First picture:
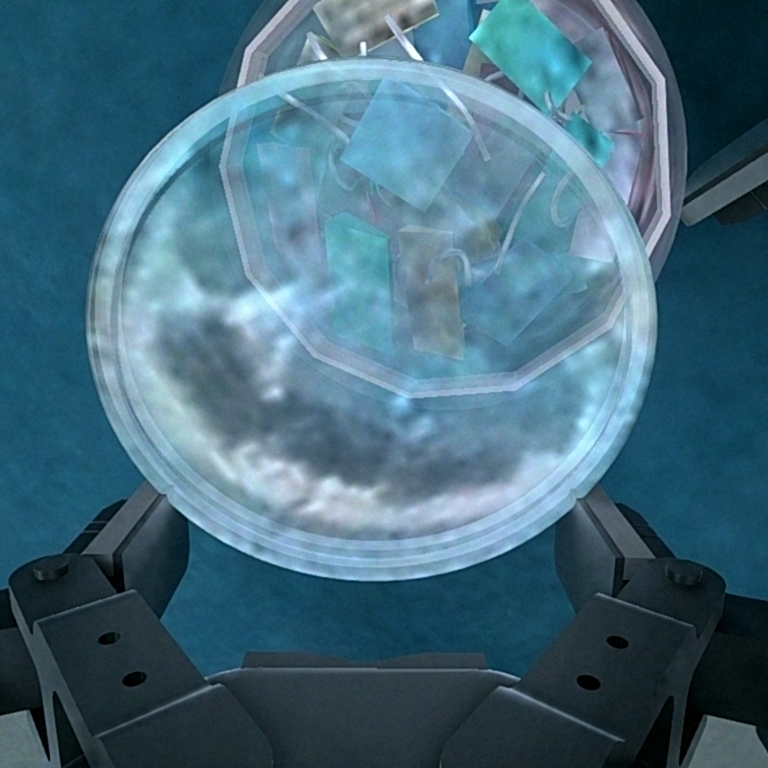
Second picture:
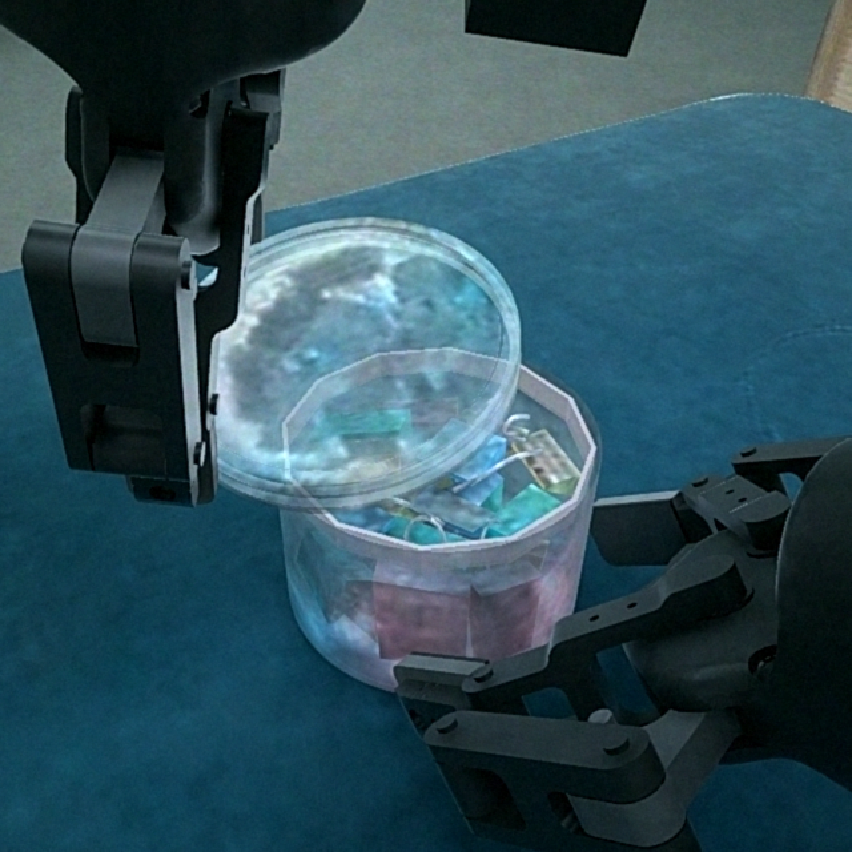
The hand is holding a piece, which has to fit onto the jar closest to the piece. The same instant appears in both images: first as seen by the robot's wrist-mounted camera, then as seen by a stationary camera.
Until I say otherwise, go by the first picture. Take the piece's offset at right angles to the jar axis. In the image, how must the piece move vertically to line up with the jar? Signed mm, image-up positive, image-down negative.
+27.3 mm

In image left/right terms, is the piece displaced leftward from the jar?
Yes

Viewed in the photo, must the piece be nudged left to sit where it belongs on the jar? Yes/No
No

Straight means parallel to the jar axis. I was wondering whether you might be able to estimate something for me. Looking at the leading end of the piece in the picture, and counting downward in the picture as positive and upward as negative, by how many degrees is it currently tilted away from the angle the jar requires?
-6°

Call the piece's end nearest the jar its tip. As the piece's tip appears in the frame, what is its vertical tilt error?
Tip tilted up

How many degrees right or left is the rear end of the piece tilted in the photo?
14° right.

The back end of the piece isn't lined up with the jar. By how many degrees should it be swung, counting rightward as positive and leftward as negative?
-14°

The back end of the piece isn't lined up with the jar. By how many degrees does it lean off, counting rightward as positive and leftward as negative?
+14°
